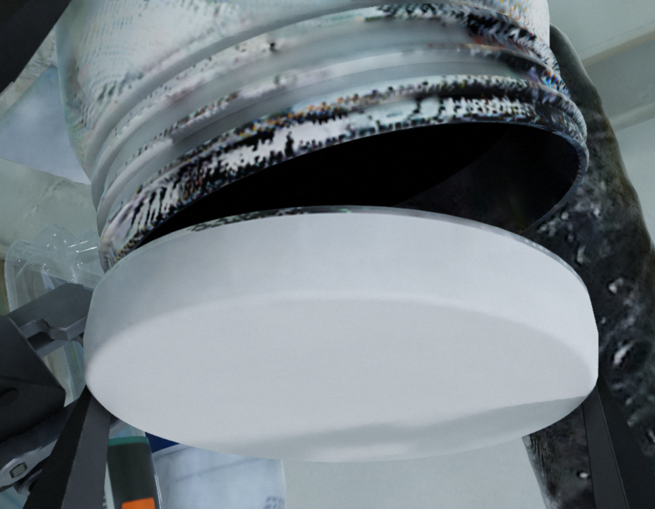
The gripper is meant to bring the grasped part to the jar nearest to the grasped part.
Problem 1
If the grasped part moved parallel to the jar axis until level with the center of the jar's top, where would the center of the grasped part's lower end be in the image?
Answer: (319, 266)
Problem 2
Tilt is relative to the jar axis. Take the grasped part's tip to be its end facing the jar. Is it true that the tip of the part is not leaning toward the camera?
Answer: Yes
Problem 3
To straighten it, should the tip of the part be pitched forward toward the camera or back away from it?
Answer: The tip should be pitched forward toward the camera.
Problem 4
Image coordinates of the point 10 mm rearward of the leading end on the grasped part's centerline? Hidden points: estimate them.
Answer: (338, 389)
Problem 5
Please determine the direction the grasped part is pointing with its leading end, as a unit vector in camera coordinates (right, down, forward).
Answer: [0.01, -0.87, 0.49]
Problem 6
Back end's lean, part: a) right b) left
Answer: b
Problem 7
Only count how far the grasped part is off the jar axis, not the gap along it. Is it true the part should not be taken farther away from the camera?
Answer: Yes
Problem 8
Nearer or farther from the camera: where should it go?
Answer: nearer
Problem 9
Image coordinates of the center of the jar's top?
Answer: (353, 246)
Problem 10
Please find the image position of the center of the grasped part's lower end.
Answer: (337, 336)
